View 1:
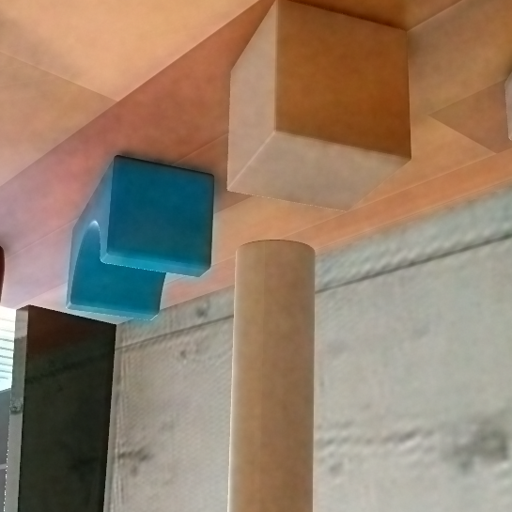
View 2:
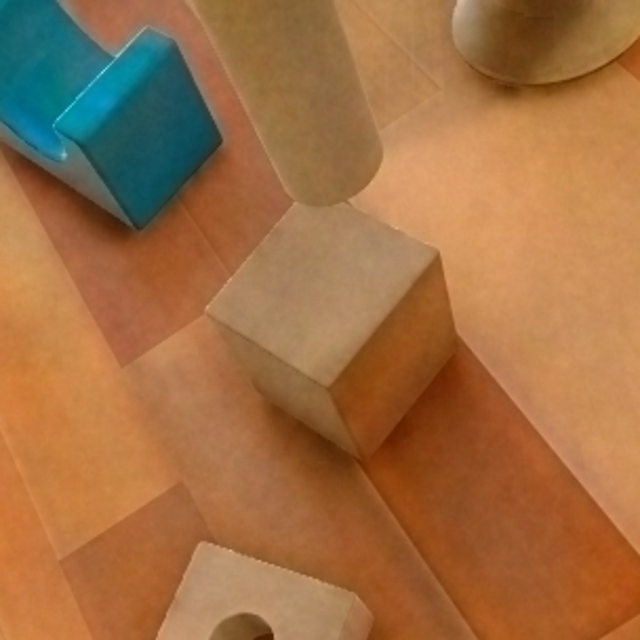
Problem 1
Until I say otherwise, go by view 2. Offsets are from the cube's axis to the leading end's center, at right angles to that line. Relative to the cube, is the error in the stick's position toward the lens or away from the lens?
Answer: Away from the lens
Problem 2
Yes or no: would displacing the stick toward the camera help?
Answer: Yes
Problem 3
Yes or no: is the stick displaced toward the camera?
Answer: No
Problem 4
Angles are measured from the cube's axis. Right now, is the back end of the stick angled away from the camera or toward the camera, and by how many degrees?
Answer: Away from the camera, 2 degrees
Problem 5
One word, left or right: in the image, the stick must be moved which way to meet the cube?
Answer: left
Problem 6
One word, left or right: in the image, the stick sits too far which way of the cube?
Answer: right
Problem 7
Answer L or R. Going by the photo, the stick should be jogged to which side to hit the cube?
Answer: L
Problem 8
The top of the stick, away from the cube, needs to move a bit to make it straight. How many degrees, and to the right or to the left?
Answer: 4° to the right
